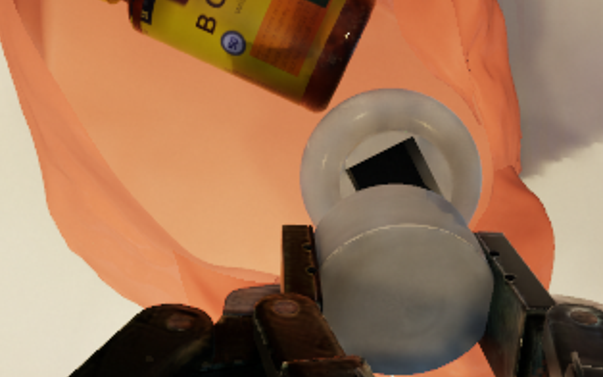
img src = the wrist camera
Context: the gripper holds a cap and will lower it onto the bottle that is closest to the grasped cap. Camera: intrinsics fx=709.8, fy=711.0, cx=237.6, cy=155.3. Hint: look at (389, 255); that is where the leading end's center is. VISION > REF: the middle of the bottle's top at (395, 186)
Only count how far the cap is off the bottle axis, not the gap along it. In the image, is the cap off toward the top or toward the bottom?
Bottom
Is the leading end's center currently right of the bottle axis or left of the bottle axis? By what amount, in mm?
3.9 mm left
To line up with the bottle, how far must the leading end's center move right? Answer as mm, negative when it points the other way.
3.9
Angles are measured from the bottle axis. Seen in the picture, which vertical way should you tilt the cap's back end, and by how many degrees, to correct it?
Up, 21.8°
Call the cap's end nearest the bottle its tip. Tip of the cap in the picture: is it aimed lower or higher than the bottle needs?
higher
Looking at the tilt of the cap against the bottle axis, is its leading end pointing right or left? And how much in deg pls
4.2° left
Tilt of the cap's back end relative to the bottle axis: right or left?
right
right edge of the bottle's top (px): (453, 187)
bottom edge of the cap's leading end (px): (384, 320)
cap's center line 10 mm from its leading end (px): (396, 280)
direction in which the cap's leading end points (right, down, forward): [0.05, -0.43, 0.90]
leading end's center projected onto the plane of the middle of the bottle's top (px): (381, 231)
